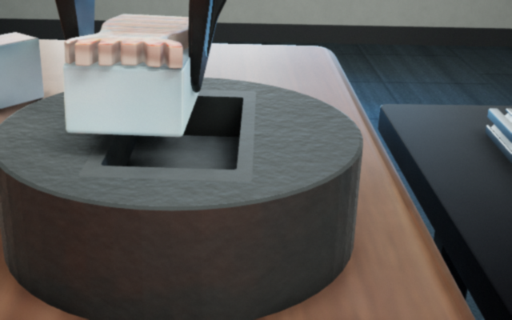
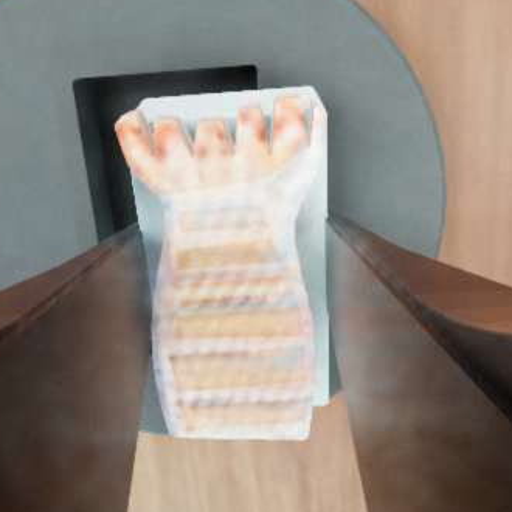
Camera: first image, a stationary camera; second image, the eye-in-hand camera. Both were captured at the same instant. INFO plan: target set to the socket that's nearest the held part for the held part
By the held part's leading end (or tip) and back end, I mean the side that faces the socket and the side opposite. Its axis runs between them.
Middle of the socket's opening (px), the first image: [181, 126]
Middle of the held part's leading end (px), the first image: [141, 109]
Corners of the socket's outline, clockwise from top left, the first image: [139, 94], [243, 97], [236, 169], [100, 165]
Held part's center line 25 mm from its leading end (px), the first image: [140, 38]
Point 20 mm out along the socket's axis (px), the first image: [180, 72]
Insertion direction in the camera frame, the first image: [-0.03, 0.92, 0.39]
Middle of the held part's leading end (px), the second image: [238, 234]
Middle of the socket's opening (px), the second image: [180, 224]
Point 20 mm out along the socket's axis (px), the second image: [170, 256]
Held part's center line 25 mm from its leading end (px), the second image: [237, 288]
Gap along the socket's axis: 5.6 mm
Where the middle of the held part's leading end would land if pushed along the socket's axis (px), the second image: [238, 226]
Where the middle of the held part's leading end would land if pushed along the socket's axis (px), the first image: [142, 124]

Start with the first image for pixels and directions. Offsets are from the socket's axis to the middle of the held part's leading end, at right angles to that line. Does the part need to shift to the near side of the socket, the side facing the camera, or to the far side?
near

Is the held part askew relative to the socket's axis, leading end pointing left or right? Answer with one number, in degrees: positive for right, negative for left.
-1

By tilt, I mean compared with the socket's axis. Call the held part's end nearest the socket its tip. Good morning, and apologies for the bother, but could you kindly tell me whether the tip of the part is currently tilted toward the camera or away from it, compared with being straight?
Toward

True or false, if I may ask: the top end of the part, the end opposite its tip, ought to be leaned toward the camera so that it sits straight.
True
